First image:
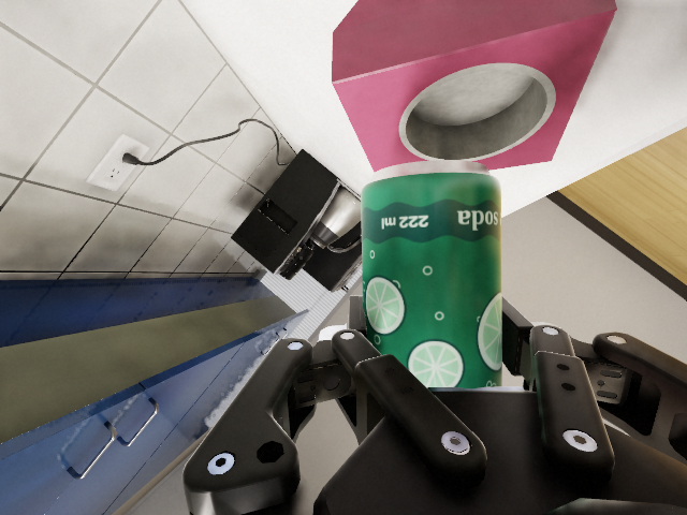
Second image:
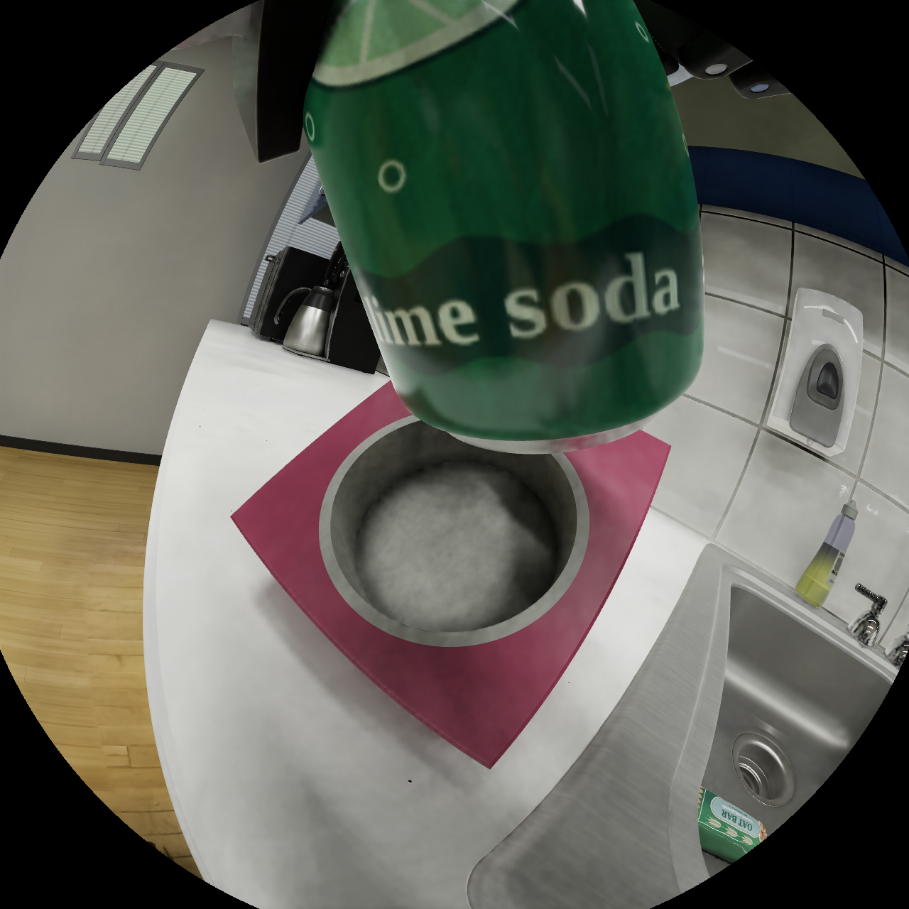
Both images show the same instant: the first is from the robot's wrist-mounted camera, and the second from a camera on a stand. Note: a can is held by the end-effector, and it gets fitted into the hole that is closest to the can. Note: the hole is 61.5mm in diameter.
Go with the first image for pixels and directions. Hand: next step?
Swing the can's back end 5° right and 18° toward the camera, pivoting on its leading end. Shift the can 21.0 mm right and 11.2 mm away from the camera. Then guide it straight in.
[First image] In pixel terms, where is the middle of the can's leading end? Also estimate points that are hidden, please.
(427, 173)
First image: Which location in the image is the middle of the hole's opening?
(471, 123)
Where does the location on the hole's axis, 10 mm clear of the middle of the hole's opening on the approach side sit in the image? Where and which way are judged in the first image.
(474, 141)
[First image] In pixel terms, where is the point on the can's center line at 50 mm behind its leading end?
(428, 287)
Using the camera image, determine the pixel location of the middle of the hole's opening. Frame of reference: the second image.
(451, 504)
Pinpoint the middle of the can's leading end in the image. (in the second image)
(550, 381)
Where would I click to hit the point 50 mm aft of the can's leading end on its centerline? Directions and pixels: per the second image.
(493, 124)
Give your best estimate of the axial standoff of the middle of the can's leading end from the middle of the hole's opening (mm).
28.9 mm
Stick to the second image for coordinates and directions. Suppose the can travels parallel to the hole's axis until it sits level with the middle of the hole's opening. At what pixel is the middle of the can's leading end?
(534, 468)
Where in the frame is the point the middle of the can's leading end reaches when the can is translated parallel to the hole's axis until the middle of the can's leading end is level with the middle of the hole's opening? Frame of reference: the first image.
(423, 117)
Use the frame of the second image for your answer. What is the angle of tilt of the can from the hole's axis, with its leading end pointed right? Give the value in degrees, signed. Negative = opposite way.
13
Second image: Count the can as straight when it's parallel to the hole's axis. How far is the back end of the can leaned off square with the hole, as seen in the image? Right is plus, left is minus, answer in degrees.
-13°
